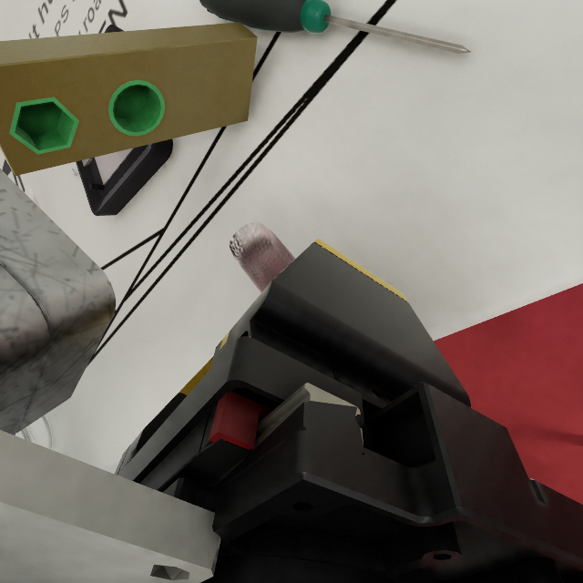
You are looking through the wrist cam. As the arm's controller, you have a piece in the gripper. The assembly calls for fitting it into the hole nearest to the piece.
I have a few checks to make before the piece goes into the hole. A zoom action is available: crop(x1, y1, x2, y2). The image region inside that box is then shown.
crop(80, 80, 350, 350)
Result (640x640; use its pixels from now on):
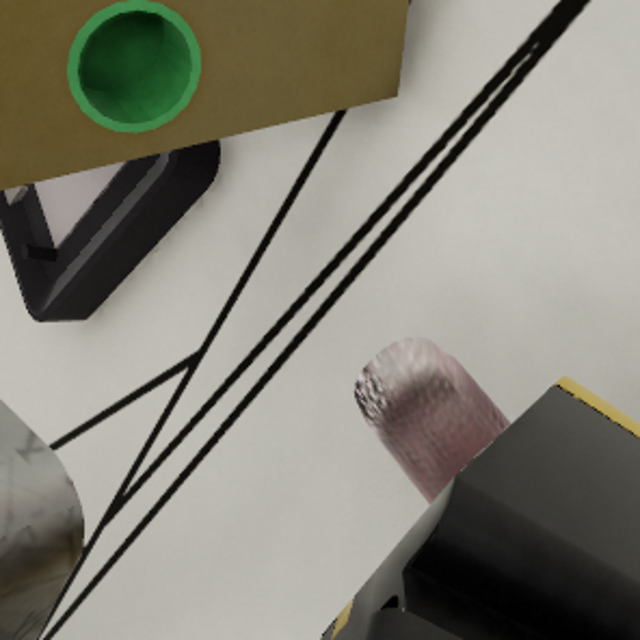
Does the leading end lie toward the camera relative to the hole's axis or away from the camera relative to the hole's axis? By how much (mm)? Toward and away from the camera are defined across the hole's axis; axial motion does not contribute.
away, 0.2 mm
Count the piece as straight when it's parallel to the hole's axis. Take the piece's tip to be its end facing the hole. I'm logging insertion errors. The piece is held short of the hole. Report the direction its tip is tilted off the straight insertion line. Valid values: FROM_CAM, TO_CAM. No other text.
TO_CAM
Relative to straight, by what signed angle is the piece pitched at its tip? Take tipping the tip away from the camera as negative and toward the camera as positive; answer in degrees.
+8°
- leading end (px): (386, 361)
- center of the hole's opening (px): (137, 69)
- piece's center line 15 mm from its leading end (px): (439, 426)
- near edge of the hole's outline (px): (98, 24)
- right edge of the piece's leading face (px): (421, 332)
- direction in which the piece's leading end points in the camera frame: [-0.62, -0.75, 0.21]
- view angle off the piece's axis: 66°
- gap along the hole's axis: 91.9 mm
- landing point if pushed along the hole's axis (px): (137, 70)
